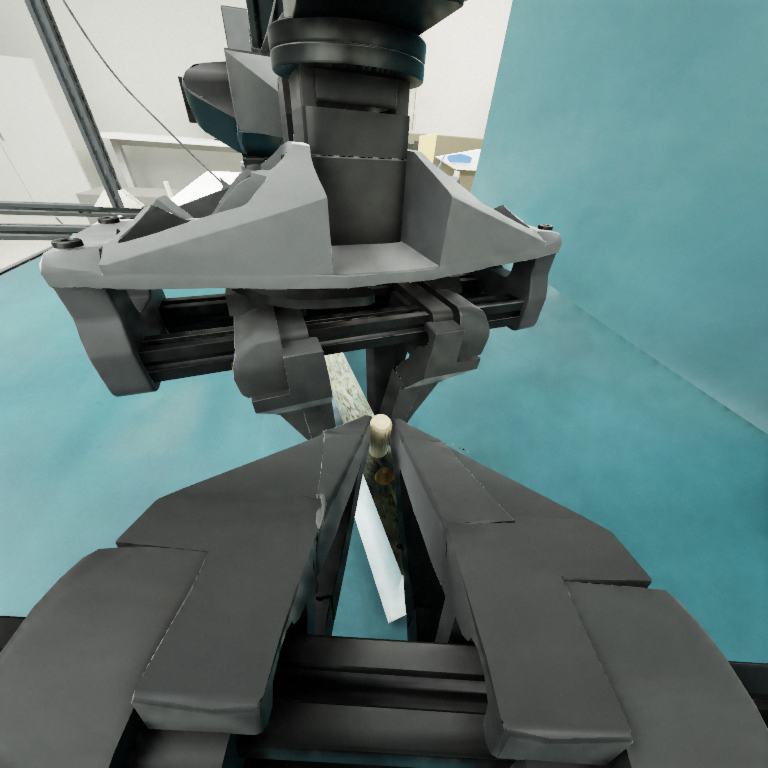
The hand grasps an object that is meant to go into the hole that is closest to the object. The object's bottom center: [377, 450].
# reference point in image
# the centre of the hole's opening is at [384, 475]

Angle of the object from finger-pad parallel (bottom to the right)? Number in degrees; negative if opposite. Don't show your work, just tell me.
0
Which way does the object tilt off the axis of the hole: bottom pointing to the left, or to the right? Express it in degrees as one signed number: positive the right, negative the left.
-1
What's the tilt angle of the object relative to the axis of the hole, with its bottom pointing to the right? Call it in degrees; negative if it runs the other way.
-1
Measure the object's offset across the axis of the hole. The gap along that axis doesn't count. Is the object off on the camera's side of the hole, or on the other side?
the other side
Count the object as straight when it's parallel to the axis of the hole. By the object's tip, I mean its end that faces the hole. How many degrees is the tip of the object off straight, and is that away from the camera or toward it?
14°, away from the camera
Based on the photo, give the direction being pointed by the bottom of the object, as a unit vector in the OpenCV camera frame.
[-0.07, 0.60, 0.80]
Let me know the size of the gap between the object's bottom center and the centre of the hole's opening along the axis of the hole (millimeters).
3.2 mm
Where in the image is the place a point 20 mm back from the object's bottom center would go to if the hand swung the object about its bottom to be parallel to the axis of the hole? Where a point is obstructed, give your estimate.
[380, 416]
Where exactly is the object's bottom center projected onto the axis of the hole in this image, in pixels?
[385, 471]
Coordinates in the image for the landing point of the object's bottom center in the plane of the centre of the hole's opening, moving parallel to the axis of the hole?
[377, 455]
